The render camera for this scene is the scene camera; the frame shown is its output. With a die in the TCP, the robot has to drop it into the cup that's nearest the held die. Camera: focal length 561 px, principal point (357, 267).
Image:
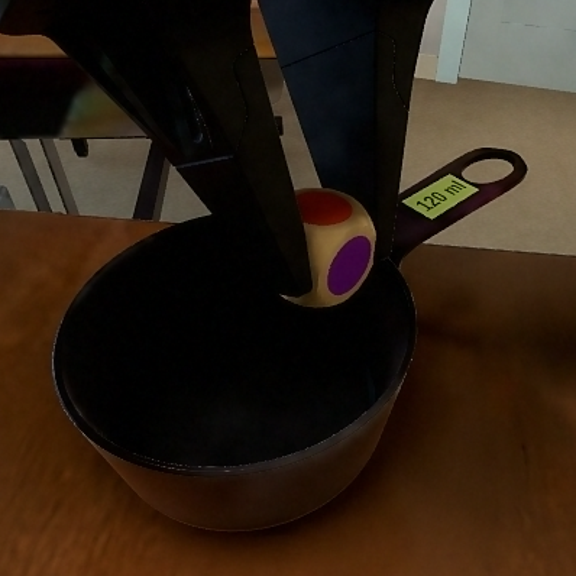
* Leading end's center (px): (314, 282)
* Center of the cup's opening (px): (243, 312)
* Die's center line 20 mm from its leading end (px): (319, 212)
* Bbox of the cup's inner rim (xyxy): [60, 212, 409, 465]
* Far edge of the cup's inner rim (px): (244, 212)
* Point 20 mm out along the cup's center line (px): (235, 247)
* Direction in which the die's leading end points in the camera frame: [-0.09, 0.81, 0.58]
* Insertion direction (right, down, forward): [-0.05, 0.74, 0.67]
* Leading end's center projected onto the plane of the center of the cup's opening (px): (314, 287)
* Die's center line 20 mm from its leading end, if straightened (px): (314, 217)

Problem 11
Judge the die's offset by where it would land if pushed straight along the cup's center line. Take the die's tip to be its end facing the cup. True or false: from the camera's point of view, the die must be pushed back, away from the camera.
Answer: False

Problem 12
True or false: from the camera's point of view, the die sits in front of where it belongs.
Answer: False

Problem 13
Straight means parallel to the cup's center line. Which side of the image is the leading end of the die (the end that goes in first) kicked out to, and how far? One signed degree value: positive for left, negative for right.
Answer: 3.3°

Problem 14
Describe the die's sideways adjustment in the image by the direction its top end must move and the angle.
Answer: Left, 3.3°

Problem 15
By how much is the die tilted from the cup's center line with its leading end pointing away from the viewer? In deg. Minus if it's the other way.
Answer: -5.7

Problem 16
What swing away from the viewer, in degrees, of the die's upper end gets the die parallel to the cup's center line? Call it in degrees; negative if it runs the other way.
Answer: -5.7
